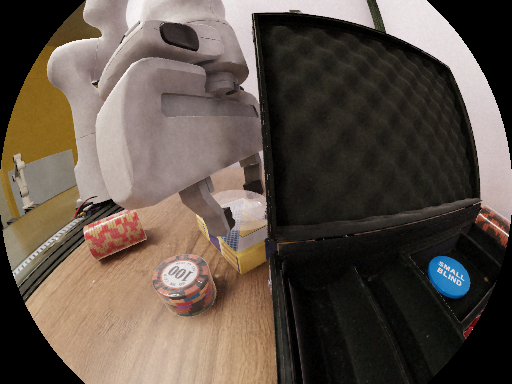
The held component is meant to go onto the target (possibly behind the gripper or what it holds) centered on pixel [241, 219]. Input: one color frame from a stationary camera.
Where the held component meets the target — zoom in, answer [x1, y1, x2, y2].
[150, 130, 340, 320]
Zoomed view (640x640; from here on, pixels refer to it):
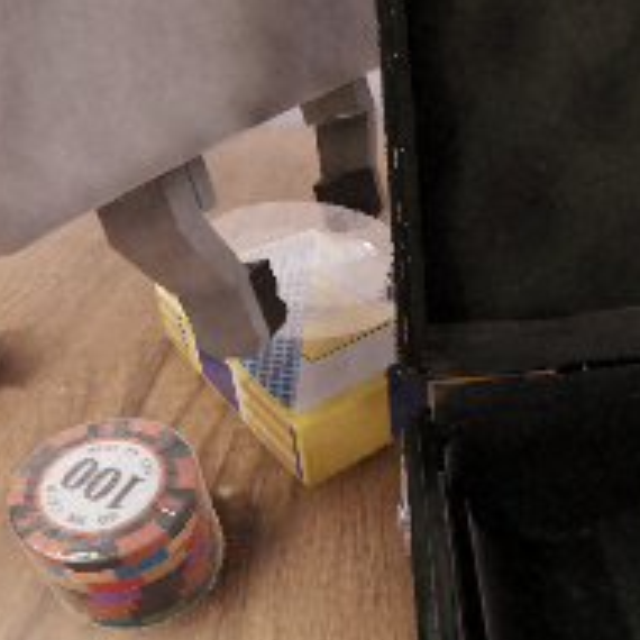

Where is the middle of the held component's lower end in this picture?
(302, 276)

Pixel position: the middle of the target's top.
(308, 301)

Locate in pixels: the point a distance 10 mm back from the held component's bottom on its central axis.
(304, 245)

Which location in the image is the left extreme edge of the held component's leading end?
(196, 273)

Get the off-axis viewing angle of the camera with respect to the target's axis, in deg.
61°

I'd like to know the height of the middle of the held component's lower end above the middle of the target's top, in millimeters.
8.4 mm

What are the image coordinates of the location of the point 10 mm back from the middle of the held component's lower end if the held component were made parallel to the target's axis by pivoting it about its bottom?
(298, 244)

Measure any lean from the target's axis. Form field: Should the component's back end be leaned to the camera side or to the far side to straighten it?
The back end should be leaned 5° to the far side.

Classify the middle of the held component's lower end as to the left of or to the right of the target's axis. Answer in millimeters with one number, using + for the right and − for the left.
-0.9

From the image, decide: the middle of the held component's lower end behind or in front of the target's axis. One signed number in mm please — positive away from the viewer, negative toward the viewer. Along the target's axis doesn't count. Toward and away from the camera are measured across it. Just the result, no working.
+0.1

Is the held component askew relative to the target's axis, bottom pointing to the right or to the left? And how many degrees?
left, 9°

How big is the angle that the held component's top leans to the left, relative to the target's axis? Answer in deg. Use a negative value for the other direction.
-9

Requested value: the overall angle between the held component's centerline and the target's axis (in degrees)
10°
